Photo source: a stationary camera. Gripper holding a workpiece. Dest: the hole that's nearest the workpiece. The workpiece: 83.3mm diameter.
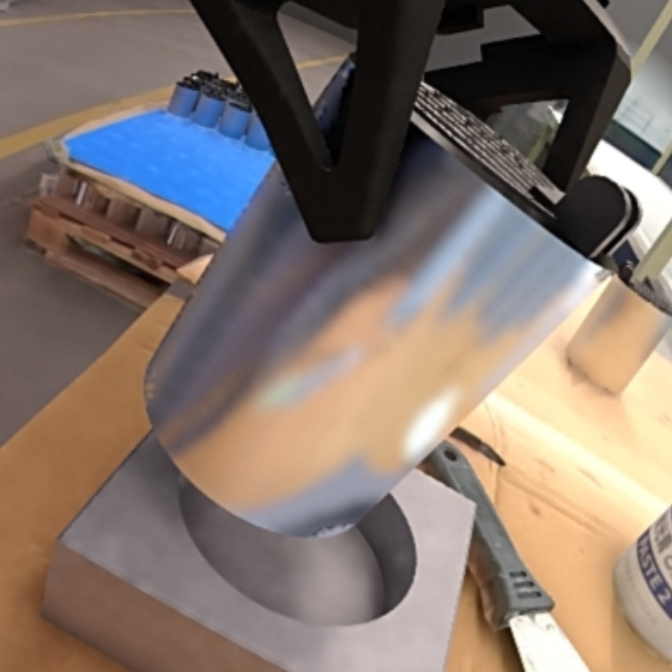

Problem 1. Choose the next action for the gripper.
Tilt the workpiece's back end 9° left, pivoting on its leading end. Move the workpiece 2.45 cm right and 0.69 cm to the near side. Then push it straight in.
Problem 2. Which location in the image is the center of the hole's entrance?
(303, 515)
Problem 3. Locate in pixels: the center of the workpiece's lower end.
(265, 427)
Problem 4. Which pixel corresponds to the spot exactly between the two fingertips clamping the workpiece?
(445, 260)
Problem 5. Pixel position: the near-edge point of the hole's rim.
(260, 605)
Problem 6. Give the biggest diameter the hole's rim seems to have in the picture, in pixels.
259 px
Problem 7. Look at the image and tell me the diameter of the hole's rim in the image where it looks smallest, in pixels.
174 px
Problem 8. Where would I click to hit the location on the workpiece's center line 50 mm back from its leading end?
(356, 313)
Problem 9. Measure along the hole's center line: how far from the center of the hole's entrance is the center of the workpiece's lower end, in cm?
1.86 cm
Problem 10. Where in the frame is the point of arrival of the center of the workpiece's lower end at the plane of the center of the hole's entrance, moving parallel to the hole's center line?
(244, 467)
